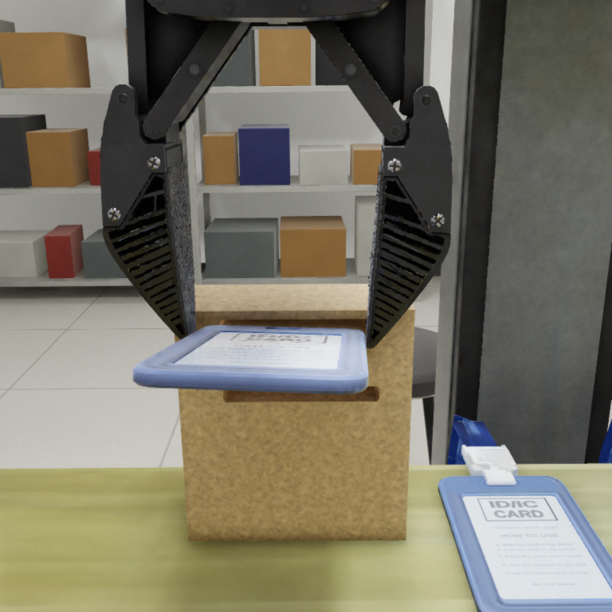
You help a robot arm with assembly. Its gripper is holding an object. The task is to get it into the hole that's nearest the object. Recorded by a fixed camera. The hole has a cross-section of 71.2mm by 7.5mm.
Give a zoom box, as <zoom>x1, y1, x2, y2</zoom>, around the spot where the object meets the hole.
<zoom>100, 272, 440, 612</zoom>
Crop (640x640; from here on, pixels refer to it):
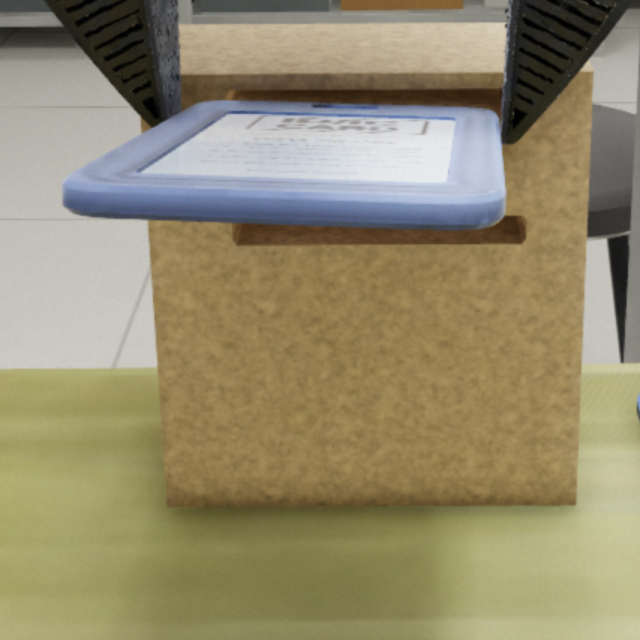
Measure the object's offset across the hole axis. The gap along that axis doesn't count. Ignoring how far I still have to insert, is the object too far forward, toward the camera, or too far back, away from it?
It's too far back.
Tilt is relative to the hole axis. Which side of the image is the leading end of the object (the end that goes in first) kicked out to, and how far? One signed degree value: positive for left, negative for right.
-4.7°
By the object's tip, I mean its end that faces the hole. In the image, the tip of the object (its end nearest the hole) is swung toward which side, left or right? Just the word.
right
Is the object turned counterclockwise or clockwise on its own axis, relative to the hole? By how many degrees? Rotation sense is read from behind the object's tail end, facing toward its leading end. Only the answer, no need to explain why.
1.2° clockwise
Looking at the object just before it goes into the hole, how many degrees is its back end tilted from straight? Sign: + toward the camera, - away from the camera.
+12.0°
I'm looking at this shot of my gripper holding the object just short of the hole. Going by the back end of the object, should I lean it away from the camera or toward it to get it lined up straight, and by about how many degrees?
Away from the camera, 12.0°
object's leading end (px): (348, 113)
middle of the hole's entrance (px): (377, 104)
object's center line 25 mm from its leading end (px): (336, 128)
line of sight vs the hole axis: 19.2°
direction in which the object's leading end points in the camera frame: [0.07, -0.09, 0.99]
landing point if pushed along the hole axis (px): (349, 105)
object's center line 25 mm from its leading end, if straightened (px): (344, 153)
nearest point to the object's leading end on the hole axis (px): (377, 112)
